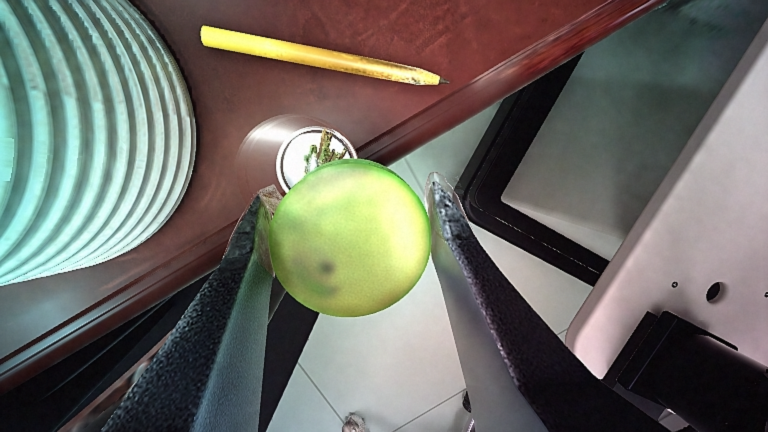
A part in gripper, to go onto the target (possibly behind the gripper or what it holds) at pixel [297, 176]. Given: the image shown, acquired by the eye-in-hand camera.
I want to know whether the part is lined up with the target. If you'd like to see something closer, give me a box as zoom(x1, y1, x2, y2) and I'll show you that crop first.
zoom(70, 0, 500, 430)
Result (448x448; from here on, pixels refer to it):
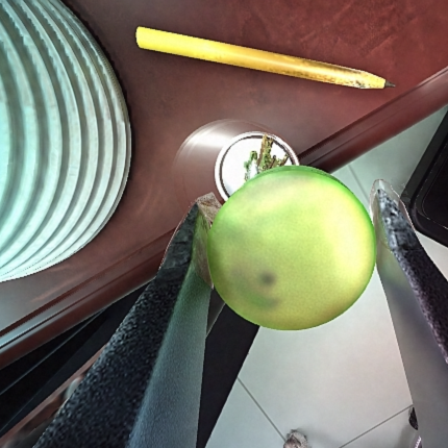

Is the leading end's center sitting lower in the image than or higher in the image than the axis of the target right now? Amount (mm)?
lower, 18 mm

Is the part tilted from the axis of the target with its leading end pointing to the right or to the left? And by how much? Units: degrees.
0 degrees

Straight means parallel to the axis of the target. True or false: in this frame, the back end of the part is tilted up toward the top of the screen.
False
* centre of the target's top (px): (236, 184)
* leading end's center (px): (294, 238)
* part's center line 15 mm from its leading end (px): (295, 253)
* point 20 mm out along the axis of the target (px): (226, 189)
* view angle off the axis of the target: 10 degrees
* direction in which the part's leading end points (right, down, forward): [-0.12, -0.26, 0.96]

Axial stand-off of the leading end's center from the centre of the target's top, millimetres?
Hard to tell from nearly end-on: probably 2 to 15 mm. A look from the side would settle it.
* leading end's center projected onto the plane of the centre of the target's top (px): (293, 232)
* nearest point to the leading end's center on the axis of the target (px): (232, 186)
